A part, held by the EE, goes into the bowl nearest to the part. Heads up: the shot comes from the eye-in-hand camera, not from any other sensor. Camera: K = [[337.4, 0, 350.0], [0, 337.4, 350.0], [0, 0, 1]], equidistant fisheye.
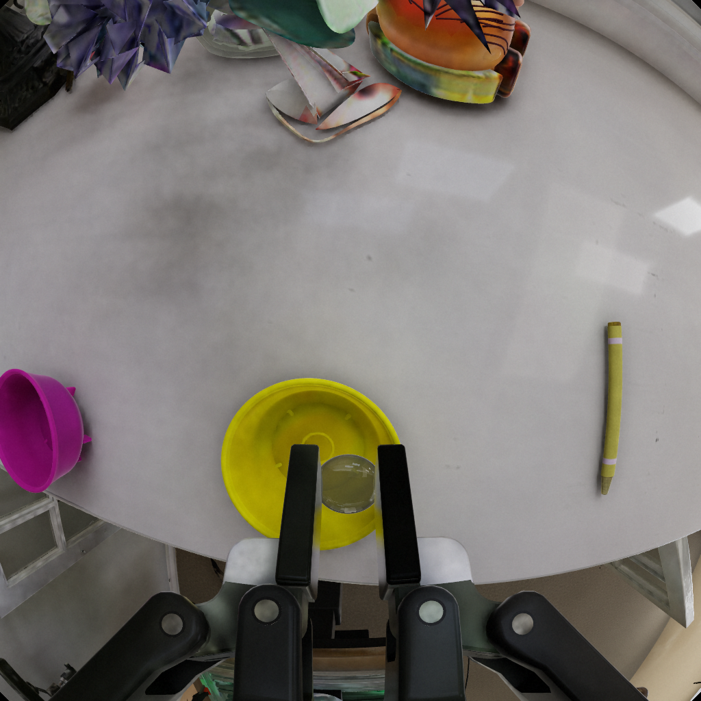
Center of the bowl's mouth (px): (309, 472)
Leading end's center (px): (348, 479)
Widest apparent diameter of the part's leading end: 63 px
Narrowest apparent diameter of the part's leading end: 53 px
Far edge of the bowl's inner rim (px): (300, 545)
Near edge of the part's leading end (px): (352, 452)
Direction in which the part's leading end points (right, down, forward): [-0.02, -0.14, 0.99]
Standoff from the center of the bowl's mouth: 6 mm
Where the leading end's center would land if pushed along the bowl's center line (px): (348, 473)

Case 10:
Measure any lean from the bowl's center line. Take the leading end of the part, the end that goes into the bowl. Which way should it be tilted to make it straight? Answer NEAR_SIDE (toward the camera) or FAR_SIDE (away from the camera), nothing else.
FAR_SIDE

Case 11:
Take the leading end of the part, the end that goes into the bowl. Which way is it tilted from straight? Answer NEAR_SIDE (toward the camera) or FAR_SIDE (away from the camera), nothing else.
NEAR_SIDE

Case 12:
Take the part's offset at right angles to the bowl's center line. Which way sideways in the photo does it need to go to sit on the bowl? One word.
left

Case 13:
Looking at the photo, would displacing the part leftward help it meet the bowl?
Yes
